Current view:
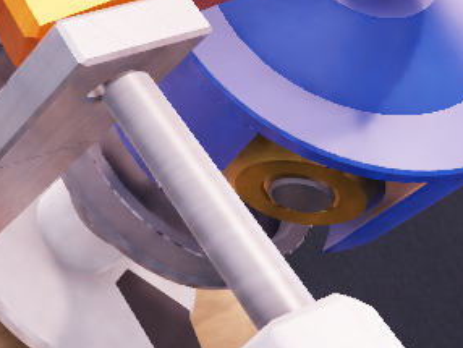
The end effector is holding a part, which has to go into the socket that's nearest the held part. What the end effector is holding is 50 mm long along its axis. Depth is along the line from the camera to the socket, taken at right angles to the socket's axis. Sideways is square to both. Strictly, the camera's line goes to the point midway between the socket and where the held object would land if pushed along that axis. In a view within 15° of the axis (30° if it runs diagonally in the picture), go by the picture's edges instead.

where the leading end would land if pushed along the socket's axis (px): (112, 68)
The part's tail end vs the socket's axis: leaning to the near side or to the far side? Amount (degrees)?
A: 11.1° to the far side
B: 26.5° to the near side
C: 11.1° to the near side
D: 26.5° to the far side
C
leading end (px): (121, 82)
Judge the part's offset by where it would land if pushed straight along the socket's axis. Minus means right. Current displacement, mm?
-1.3 mm
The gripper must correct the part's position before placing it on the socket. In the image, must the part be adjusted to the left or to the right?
To the left
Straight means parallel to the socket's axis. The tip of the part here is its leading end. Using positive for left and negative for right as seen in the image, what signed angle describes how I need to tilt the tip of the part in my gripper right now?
-3.1°
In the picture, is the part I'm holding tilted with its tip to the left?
Yes
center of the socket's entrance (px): (111, 86)
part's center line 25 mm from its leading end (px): (272, 296)
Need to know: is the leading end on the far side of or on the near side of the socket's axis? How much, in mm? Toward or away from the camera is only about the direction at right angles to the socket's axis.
near side, 6.7 mm
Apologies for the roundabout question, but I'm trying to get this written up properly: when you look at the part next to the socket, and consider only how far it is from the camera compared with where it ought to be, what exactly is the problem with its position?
It's too close to the camera
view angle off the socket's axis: 76.1°
